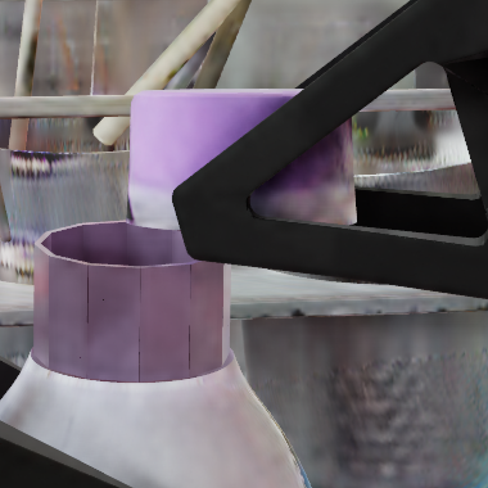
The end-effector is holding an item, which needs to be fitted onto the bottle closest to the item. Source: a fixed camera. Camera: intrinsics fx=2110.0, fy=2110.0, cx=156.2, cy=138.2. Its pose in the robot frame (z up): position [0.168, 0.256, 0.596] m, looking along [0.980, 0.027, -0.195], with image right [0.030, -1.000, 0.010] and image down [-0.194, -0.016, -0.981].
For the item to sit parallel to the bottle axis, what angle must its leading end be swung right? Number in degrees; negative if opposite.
-1
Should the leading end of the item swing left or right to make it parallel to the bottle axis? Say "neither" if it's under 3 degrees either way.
neither
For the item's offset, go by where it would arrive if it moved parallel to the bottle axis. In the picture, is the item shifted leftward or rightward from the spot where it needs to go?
It's shifted rightward.
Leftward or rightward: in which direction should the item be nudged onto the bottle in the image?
Leftward
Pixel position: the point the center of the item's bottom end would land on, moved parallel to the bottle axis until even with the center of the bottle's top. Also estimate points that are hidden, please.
x=240, y=251
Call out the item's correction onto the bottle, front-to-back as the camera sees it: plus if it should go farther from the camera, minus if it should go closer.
+7 mm
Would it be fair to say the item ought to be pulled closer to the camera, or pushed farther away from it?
pushed
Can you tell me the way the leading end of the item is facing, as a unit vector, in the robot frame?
[-0.15, -0.02, -0.99]
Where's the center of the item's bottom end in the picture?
x=241, y=223
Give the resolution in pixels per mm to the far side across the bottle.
1.1
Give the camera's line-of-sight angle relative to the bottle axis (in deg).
76 degrees
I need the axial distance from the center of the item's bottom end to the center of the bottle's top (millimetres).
6 mm
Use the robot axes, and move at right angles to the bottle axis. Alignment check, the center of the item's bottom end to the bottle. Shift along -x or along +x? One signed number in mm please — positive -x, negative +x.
-7
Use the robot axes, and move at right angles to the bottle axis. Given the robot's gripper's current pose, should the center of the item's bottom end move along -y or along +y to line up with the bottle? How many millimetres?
+y, 23 mm
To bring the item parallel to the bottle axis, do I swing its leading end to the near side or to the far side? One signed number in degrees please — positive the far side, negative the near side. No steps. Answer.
9
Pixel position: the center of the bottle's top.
x=133, y=242
